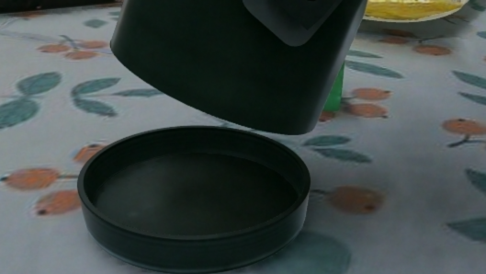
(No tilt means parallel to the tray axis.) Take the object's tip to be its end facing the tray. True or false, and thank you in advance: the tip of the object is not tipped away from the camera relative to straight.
True
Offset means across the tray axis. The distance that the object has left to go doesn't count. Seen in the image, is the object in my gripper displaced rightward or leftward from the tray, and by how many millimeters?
Rightward, 8.0 mm
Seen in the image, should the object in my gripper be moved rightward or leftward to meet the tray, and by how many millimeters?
Leftward, 8.0 mm
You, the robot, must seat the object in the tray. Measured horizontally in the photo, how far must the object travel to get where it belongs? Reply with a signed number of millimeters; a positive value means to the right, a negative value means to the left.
-8.0 mm
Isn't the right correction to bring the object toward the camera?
Yes
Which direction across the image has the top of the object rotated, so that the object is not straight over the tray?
Right
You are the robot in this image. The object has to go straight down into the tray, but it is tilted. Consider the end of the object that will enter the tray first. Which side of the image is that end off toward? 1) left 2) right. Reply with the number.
1
